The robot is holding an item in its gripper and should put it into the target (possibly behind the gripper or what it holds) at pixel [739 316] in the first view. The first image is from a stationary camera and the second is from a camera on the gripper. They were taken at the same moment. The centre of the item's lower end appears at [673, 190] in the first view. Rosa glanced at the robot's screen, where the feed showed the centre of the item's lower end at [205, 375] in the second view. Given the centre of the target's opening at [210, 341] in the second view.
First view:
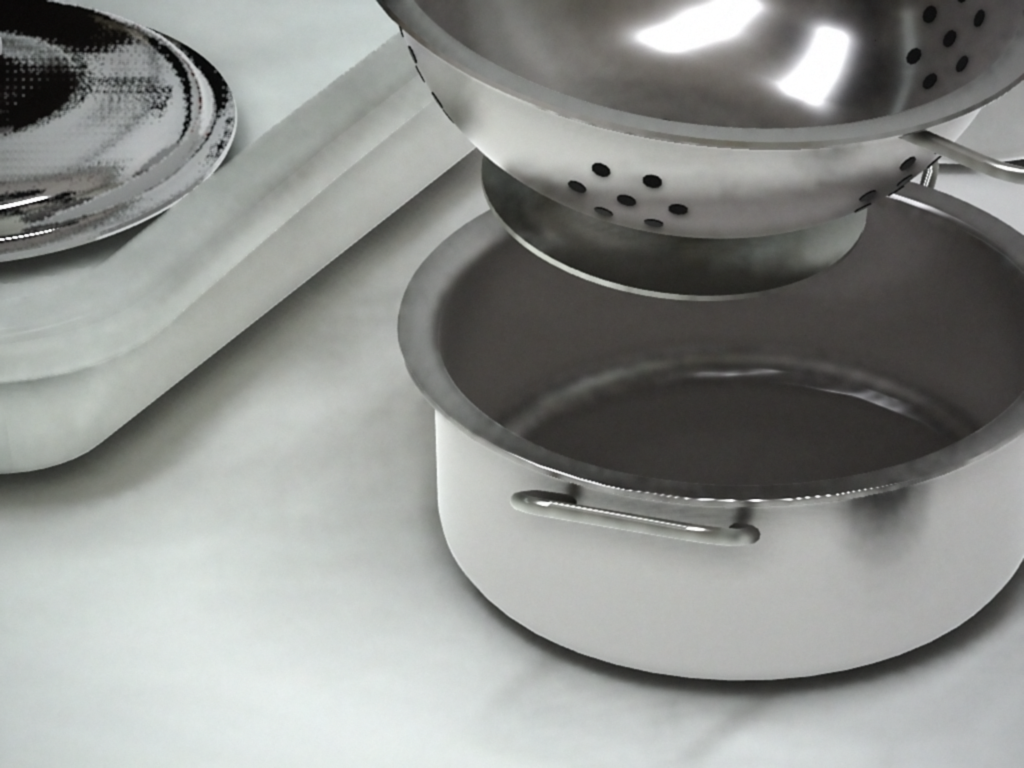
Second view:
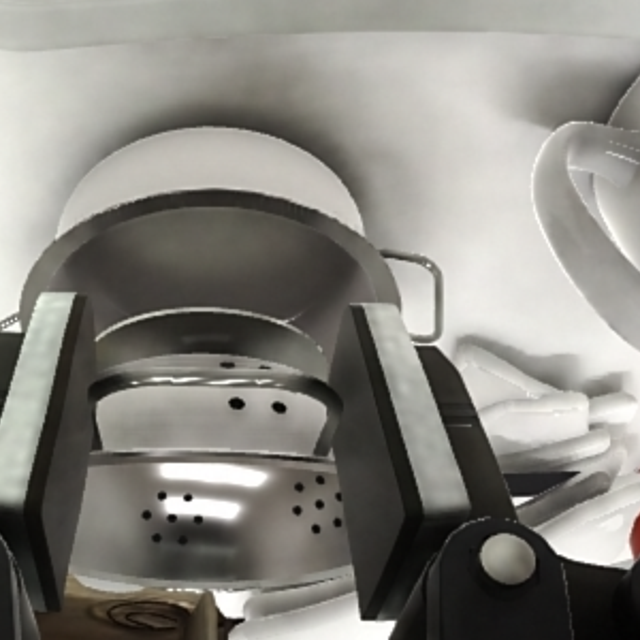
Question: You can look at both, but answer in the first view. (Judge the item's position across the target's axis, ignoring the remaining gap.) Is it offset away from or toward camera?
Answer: Away

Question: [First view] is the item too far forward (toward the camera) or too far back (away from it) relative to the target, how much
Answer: too far back, 4.2 mm

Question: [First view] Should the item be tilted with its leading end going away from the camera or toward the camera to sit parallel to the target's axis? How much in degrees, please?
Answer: toward, 4°

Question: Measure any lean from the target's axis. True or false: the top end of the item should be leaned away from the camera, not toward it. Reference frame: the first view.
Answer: True

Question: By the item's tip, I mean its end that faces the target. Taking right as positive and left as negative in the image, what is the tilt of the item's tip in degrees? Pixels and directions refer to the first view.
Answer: -7°

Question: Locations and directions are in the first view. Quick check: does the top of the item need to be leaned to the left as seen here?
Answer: Yes.

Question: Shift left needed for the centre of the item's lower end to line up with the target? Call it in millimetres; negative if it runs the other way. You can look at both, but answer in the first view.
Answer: -9.7

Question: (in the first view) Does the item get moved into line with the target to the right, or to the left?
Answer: right

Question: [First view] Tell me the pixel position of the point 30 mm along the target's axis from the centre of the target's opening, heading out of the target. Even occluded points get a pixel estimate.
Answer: [741, 135]

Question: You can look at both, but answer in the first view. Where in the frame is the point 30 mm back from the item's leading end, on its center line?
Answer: [699, 13]

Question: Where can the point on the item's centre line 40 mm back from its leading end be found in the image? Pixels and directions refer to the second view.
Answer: [202, 542]

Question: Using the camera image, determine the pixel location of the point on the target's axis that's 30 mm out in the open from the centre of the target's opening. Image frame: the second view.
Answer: [209, 439]

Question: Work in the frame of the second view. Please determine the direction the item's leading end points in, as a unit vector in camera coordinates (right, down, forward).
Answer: [0.02, -0.74, 0.67]

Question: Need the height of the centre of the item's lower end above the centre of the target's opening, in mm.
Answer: 18.7 mm

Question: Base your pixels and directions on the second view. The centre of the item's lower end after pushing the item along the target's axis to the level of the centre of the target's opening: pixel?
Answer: [205, 315]

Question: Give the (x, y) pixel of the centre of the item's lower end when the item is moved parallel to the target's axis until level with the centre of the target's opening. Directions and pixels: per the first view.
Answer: [673, 302]
